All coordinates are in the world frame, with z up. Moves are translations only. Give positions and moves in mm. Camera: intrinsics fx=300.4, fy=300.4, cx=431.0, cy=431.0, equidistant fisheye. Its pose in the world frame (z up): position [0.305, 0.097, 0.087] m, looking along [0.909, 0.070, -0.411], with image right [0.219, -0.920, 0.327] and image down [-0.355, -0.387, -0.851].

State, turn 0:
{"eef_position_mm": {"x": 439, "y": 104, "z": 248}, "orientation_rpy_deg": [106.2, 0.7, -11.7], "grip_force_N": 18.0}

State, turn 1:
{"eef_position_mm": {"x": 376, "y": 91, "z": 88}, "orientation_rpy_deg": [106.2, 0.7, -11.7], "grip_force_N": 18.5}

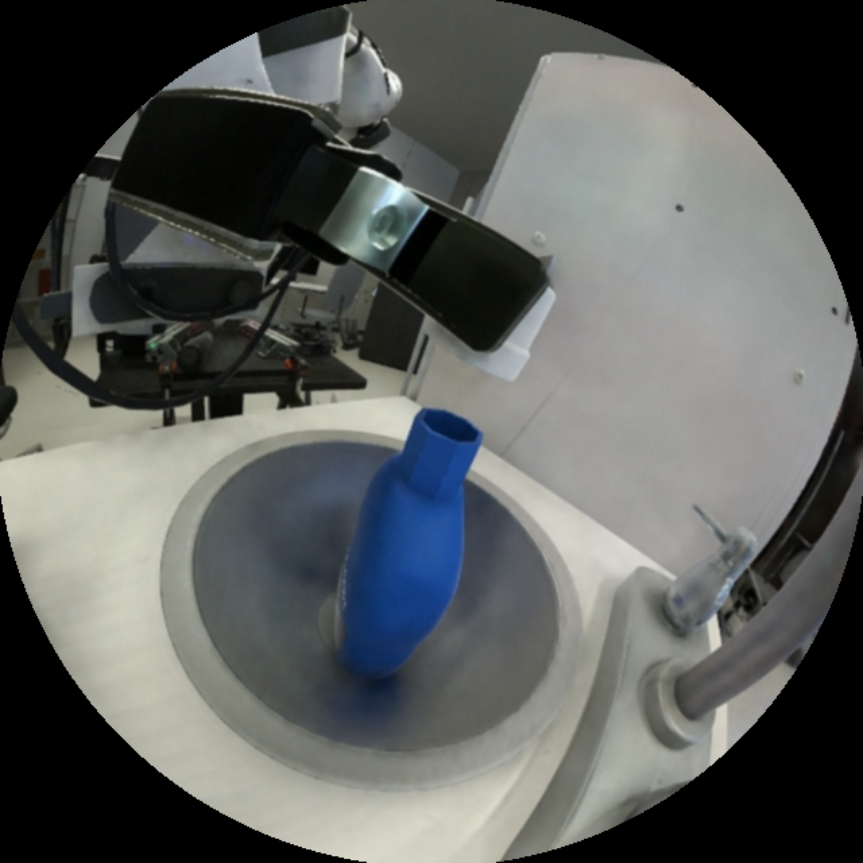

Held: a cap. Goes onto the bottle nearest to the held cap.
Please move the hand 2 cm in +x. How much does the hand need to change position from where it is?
{"x": 20, "y": 0, "z": 0}
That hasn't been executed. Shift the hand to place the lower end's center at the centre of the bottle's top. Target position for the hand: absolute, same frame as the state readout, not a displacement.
{"x": 379, "y": 89, "z": 67}
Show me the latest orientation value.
[106.2, 0.7, -11.7]
